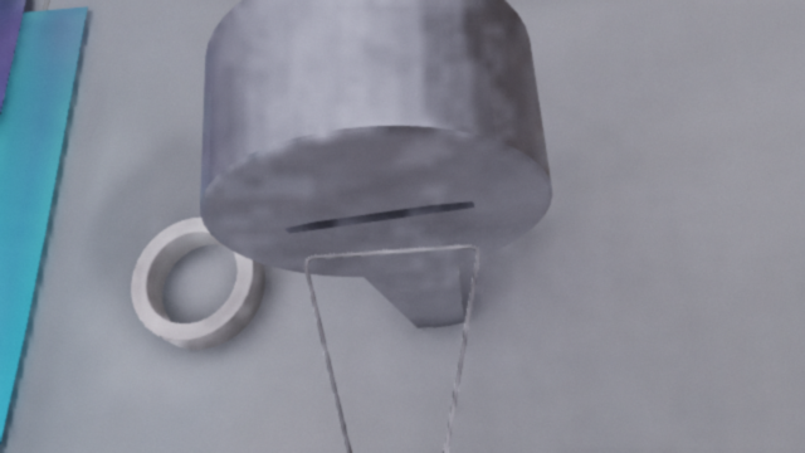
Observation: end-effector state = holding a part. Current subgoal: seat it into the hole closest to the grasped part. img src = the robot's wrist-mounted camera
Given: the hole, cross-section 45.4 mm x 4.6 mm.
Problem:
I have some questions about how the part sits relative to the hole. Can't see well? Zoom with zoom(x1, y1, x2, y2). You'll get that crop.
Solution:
zoom(210, 33, 630, 453)
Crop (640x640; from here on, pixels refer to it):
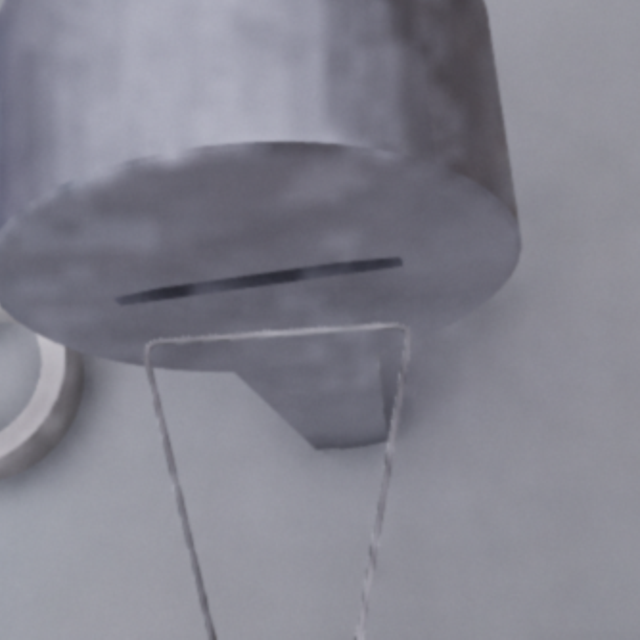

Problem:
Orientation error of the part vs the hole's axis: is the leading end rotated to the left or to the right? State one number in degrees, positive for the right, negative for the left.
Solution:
1

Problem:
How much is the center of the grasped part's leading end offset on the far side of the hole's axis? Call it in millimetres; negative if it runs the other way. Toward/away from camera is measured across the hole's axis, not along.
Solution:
6.5

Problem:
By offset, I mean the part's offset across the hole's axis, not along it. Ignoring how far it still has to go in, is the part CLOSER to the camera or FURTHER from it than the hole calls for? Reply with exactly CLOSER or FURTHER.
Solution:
FURTHER

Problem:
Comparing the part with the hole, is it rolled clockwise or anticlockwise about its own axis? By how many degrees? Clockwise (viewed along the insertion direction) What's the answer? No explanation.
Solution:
clockwise, 8 deg

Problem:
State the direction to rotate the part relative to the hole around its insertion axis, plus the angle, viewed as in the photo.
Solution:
counterclockwise, 8°

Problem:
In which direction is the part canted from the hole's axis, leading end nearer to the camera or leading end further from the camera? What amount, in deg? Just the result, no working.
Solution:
further, 1 deg
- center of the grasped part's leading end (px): x=276, y=329
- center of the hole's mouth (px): x=256, y=280
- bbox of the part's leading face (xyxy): [146, 319, 407, 339]
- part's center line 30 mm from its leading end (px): x=284, y=517
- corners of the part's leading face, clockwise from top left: x=146, y=337, x=407, y=319, x=407, y=322, x=147, y=339
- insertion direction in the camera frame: [-0.06, -0.91, 0.40]
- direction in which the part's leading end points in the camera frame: [-0.05, -0.91, 0.41]
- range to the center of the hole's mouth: 19.9 cm

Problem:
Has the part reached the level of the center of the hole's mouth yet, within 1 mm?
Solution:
no
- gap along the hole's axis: 5.7 mm
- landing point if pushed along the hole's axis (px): x=274, y=296
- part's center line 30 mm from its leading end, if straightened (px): x=288, y=518
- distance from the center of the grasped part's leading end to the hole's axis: 7.0 mm
